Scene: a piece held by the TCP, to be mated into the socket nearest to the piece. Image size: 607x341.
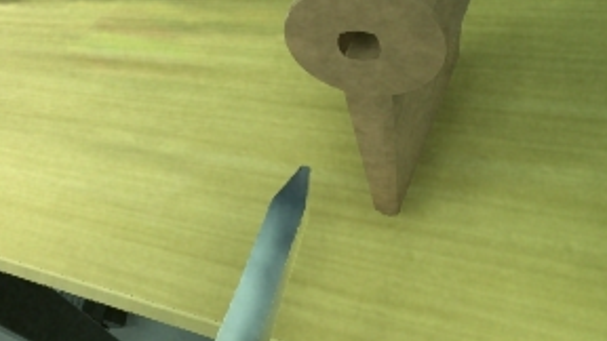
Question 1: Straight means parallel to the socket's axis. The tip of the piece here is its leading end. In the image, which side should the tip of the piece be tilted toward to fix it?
Right
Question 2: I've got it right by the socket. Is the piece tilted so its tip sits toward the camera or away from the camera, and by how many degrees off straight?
Tip away from the camera, 3°
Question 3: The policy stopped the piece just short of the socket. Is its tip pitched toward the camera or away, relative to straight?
Its tip is pitched away from the camera.
